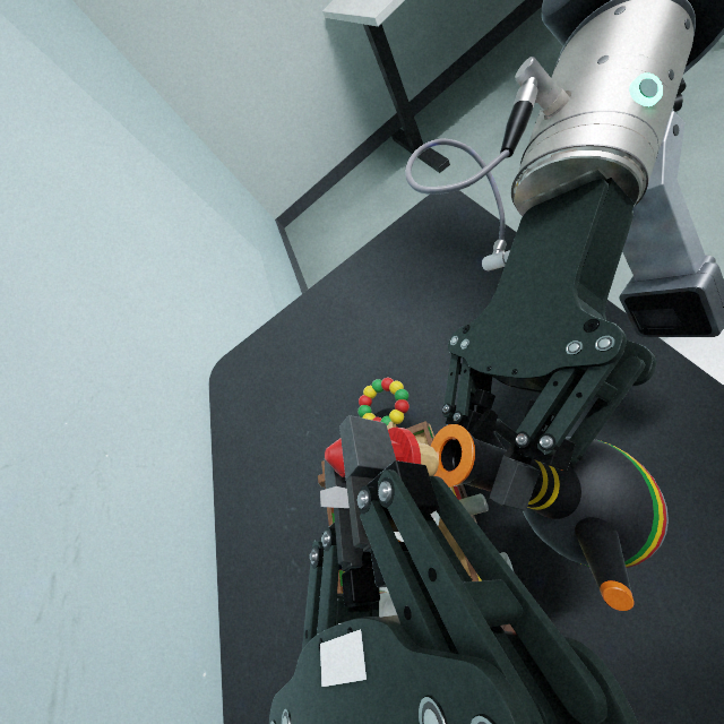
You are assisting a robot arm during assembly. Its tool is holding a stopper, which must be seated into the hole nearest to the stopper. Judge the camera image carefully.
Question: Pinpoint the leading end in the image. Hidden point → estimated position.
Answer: (427, 461)

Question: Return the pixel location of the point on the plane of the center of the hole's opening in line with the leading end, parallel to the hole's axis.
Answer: (455, 470)

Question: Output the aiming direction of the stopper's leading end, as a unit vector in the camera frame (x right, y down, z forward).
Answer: [0.85, 0.21, 0.48]

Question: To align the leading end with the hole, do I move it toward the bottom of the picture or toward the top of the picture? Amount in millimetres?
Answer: 5.6 mm up

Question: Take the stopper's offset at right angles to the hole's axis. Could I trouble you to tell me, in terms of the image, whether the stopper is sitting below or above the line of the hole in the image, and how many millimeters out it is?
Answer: Below, 5.6 mm

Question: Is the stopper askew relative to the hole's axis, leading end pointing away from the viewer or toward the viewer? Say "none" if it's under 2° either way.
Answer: Away

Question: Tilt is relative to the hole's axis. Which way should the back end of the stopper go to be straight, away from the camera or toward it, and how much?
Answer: Away from the camera, 5 degrees.

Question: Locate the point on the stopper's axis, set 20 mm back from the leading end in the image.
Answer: (388, 458)

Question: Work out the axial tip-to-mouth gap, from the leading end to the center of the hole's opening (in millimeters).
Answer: 15.0

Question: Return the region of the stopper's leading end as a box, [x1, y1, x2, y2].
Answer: [417, 444, 439, 479]

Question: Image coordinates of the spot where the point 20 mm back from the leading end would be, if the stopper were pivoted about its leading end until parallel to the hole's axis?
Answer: (387, 449)

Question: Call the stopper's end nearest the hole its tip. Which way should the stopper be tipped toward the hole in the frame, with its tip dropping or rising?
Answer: dropping

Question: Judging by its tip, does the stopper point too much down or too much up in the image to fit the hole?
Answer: up

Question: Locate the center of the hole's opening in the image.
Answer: (448, 454)

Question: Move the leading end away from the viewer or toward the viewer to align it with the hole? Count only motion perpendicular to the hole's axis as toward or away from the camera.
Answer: Away

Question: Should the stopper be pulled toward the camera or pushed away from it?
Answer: pushed
